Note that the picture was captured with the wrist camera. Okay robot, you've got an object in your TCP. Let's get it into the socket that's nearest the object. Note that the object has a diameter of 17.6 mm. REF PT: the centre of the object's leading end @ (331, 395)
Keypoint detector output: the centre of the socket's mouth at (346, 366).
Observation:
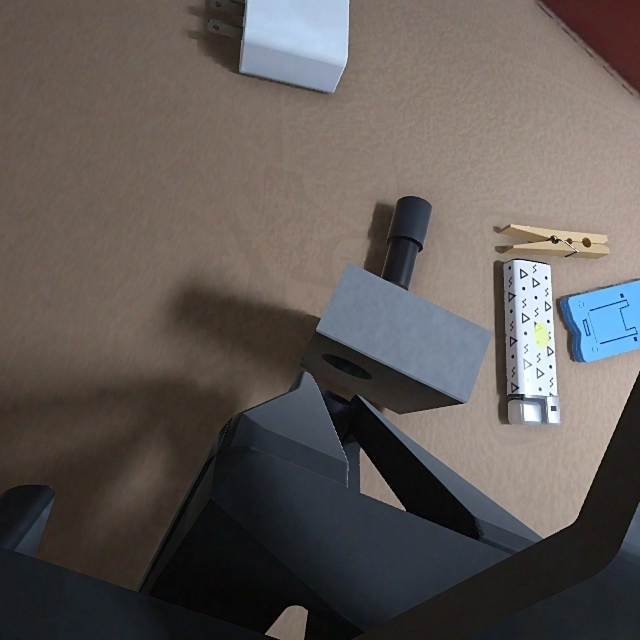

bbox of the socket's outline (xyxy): [321, 353, 372, 379]
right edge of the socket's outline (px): (371, 378)
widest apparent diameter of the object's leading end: 55 px
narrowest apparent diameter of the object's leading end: 7 px
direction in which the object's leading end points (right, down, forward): [0.42, -0.91, 0.02]
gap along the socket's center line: 13 mm
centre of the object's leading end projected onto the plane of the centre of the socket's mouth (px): (347, 360)
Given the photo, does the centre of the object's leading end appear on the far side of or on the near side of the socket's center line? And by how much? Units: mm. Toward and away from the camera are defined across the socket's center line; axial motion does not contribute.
near side, 10 mm
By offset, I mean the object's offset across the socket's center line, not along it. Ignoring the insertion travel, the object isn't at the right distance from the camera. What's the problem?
It's too close to the camera.
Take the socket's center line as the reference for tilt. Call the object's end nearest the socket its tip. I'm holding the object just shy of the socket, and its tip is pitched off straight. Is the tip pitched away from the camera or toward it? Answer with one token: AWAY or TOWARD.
TOWARD
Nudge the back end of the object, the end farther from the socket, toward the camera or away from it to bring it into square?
Toward the camera
